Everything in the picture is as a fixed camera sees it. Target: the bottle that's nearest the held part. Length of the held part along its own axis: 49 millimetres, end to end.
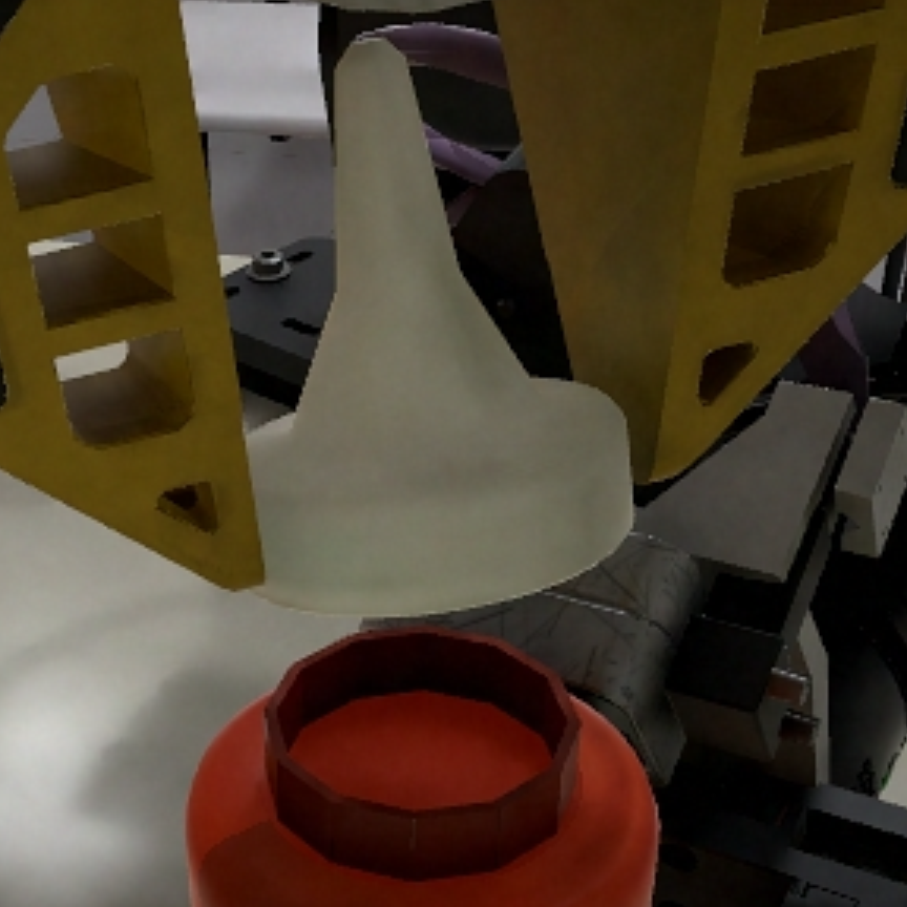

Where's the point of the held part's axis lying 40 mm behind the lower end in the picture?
(381, 145)
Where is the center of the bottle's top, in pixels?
(421, 716)
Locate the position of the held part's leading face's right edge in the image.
(634, 523)
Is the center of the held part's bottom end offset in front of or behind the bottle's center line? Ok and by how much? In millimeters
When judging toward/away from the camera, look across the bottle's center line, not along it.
in front, 1.8 mm
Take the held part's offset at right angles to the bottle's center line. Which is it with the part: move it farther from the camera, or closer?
Move it farther from the camera, 1.8 mm.
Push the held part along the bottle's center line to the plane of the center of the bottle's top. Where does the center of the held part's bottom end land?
(425, 726)
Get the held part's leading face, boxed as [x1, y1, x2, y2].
[237, 483, 635, 623]
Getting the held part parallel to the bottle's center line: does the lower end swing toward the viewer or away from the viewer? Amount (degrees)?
away, 14 degrees
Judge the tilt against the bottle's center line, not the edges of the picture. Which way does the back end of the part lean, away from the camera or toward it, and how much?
Away from the camera, 14 degrees.
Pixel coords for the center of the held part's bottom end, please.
(431, 547)
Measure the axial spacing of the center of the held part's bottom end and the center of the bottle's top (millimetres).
23.4 mm
